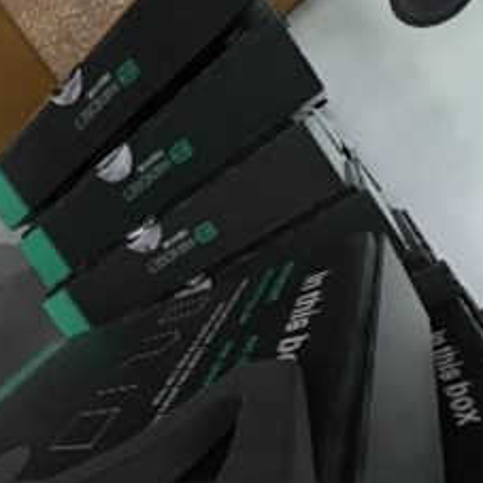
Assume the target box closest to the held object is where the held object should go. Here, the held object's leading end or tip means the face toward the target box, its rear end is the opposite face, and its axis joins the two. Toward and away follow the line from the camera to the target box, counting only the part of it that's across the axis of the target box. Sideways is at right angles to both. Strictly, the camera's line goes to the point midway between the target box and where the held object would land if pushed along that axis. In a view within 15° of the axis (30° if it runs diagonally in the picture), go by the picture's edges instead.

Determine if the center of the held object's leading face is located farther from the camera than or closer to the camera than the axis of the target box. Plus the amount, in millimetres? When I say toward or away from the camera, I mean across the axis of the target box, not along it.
2.1 mm closer
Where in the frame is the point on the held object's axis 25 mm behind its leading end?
(162, 364)
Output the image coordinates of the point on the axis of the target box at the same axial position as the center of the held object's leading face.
(193, 342)
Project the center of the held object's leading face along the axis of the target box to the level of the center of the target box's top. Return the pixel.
(204, 304)
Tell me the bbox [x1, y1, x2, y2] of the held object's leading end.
[58, 232, 418, 389]
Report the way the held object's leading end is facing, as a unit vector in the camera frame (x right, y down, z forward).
[0.47, -0.41, 0.78]
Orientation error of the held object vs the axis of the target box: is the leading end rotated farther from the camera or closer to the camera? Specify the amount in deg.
9 deg closer
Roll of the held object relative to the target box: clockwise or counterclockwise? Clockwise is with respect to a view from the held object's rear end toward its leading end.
Clockwise
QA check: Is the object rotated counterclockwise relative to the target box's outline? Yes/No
No
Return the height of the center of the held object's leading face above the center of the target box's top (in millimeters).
33.0
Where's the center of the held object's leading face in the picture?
(185, 332)
